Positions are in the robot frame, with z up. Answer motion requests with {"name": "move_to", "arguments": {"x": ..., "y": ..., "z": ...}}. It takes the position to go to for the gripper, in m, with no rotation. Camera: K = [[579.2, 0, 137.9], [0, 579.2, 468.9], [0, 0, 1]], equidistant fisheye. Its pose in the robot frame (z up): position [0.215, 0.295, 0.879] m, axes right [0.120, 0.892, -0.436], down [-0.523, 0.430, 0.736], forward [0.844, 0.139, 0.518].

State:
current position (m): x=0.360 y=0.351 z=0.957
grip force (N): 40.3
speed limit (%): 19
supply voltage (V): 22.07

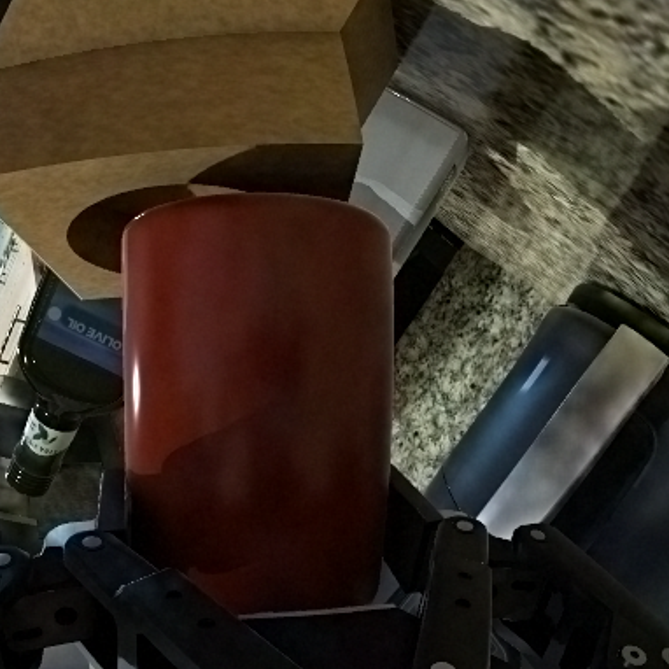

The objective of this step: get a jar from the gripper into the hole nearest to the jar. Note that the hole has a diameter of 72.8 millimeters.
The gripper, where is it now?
x=0.360 y=0.351 z=0.957
